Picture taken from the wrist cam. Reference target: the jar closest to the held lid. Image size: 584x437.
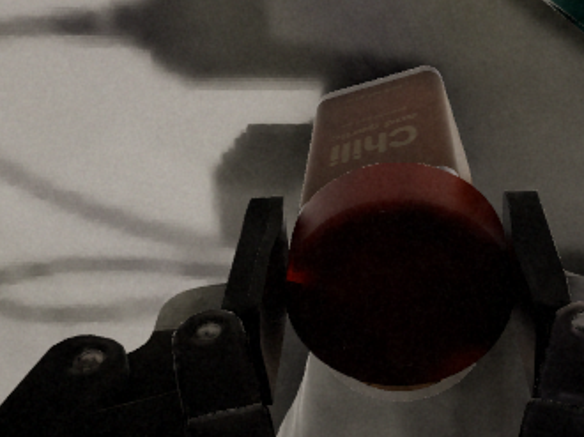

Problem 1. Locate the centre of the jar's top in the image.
[400, 332]
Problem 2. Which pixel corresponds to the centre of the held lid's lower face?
[397, 253]
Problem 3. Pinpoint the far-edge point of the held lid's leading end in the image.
[400, 339]
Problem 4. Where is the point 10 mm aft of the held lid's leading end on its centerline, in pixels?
[398, 284]
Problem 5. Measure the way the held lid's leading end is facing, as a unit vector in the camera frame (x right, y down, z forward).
[0.04, -0.39, 0.92]
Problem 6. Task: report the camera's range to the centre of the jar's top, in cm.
20.8 cm
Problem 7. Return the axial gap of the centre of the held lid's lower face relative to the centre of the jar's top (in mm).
7.6 mm
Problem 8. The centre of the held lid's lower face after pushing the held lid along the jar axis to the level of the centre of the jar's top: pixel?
[397, 234]
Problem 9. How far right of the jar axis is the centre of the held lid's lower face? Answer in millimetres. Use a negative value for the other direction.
-0.1
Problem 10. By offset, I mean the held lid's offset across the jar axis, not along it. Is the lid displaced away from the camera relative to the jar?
No
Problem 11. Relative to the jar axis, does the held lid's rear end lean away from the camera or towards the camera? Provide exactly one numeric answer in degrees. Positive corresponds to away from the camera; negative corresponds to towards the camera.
4
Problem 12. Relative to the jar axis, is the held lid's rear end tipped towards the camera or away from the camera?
away
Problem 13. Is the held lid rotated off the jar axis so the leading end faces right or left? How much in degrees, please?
0°
